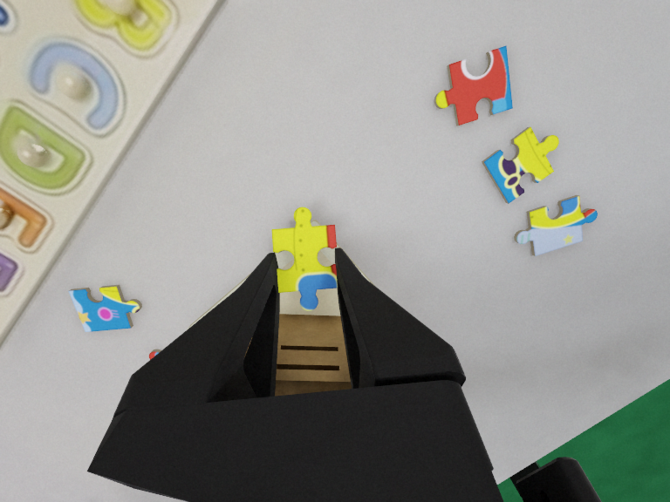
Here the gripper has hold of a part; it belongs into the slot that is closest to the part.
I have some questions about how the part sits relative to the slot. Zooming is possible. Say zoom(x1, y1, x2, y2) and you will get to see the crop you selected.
zoom(210, 160, 450, 400)
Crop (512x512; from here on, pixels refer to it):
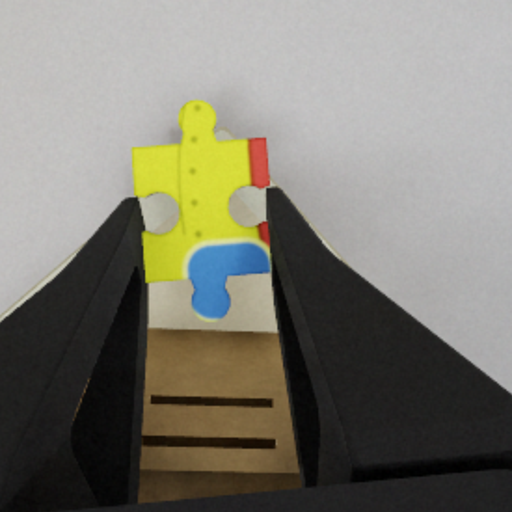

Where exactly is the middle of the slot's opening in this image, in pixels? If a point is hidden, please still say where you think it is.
[208, 442]

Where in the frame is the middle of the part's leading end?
[212, 321]

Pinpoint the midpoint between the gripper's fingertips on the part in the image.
[205, 214]

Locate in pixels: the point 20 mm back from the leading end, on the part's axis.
[205, 227]

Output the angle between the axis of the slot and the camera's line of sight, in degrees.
50

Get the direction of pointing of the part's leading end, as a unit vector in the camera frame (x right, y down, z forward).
[0.08, 0.99, -0.07]

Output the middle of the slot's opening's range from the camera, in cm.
14.8 cm

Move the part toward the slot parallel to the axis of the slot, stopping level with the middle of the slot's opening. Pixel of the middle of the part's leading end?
[208, 430]

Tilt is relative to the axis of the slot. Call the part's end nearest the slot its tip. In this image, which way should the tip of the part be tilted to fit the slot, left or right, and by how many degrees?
Left, 7 degrees

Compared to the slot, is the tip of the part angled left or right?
Right.

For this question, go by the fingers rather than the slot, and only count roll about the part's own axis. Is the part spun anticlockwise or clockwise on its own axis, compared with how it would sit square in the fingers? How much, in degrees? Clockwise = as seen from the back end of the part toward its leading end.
0°

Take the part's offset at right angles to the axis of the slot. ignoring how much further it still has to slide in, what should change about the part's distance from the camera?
make it closer

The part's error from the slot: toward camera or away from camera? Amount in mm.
Away from camera, 3.8 mm.

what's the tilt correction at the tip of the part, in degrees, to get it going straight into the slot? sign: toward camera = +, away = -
-22°
